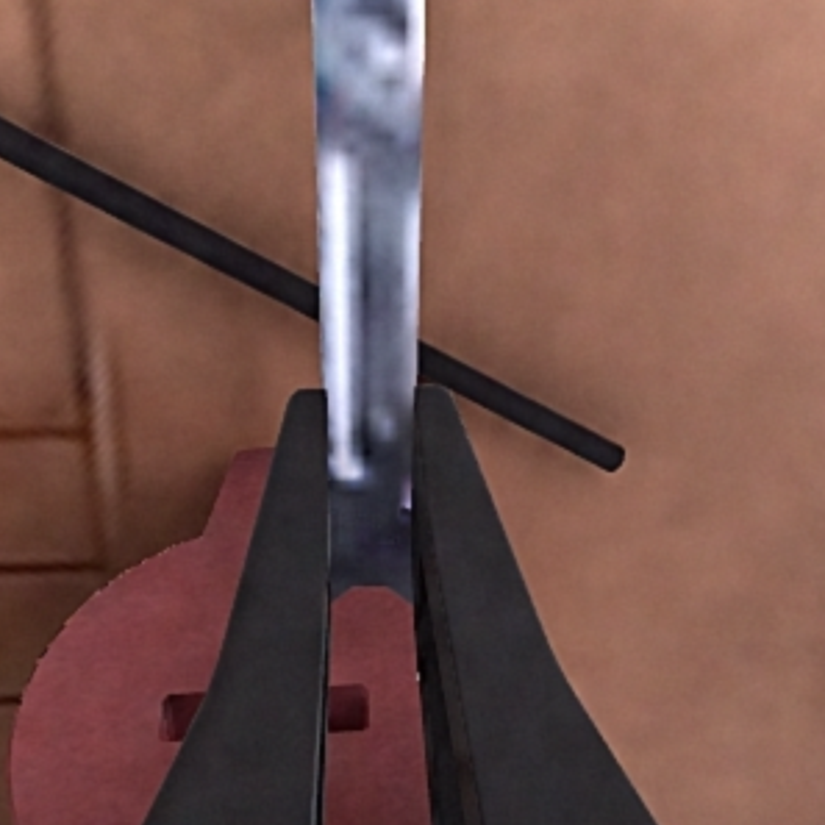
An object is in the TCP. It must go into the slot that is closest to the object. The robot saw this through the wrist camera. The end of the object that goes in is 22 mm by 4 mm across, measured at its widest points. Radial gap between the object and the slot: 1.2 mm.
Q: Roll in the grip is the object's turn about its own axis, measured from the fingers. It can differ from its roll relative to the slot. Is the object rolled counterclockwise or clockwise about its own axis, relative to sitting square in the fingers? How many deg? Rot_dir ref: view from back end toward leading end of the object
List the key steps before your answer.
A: Across its leading end, its midline runs from (312, 669) to (427, 668)
Square in the fingers, that would run from (312, 672) to (427, 666)
So it's rolled about 3° clockwise
Final answer: Clockwise, 3°
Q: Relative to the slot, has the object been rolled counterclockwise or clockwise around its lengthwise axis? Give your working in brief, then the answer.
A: Across its leading end, its midline runs from (312, 669) to (427, 668)
Matched to the slot, that would run from (312, 671) to (427, 666)
So it's rolled about 2° clockwise
Final answer: Clockwise
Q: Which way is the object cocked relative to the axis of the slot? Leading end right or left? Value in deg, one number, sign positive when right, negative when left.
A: -1
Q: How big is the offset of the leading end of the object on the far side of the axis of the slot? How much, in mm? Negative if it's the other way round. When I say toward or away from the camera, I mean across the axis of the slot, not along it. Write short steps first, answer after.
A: Leading end at (370, 669), slot at (265, 712)
Gap along the axis ≈ 11.4 mm
Pushed straight in, it lands at (371, 731)
Its miss has a component of 29.4 px to the near side
Scale that way ≈ 7.56 px/mm
Offset = 29.4 / 7.56 = 3.9 mm
Final answer: -3.9
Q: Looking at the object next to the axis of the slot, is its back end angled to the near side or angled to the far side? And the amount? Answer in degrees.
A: Far side, 3°
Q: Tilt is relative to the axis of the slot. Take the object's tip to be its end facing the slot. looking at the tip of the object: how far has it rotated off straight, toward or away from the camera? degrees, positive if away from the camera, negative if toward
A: -3°
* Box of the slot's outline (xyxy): [157, 683, 369, 742]
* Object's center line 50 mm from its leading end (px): (369, 305)
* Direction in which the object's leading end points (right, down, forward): [-0.02, 0.86, 0.52]
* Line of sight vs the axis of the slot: 35°
